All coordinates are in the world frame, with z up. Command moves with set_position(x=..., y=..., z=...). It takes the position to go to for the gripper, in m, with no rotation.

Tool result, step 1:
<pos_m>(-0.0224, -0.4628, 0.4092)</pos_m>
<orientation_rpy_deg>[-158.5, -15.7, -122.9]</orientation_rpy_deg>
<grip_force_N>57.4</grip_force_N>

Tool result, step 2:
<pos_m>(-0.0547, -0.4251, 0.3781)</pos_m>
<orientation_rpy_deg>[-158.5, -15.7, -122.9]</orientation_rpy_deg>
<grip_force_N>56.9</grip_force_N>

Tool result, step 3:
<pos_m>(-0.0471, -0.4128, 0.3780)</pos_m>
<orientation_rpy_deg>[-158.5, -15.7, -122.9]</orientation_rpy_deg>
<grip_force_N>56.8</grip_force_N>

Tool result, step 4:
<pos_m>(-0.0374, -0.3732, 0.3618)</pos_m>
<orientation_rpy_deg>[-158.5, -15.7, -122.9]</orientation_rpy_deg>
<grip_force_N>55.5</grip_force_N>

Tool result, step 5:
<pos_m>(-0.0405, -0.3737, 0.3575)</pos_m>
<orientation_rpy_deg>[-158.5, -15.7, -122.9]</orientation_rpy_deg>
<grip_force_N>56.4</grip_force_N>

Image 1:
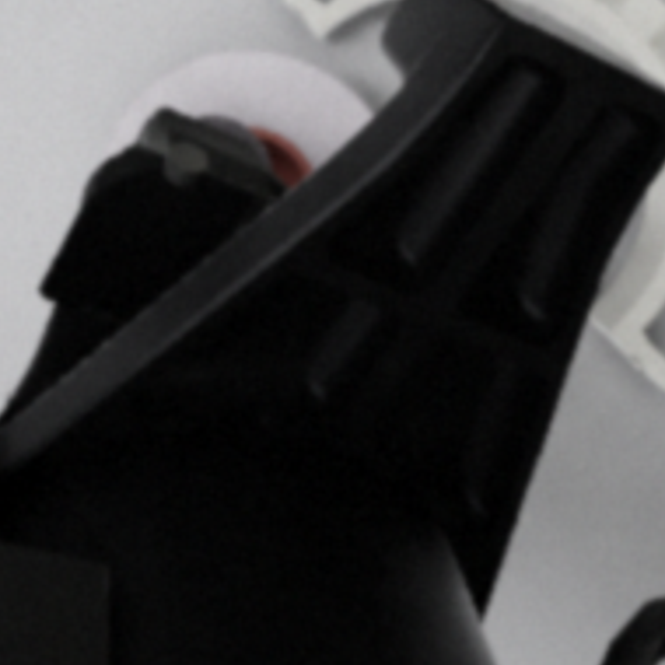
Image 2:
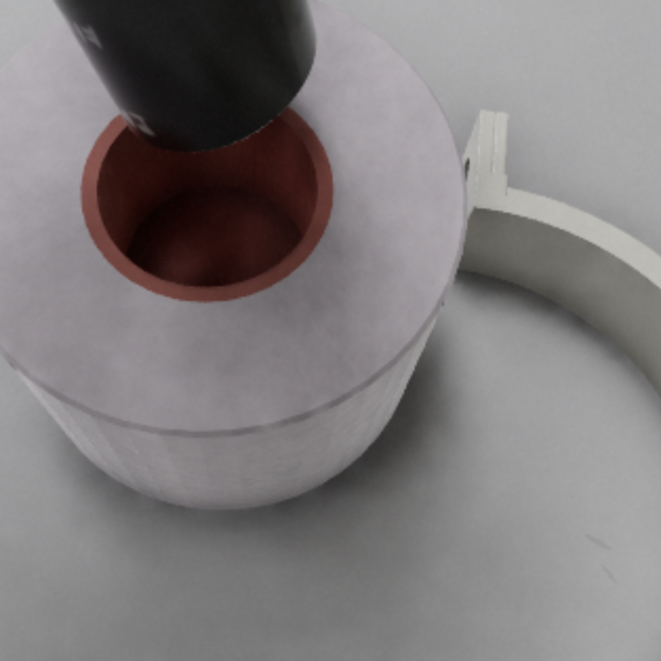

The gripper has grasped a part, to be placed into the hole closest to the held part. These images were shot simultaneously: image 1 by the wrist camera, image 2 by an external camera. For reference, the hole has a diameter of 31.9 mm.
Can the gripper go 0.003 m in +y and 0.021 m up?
set_position(x=-0.0405, y=-0.3707, z=0.3785)
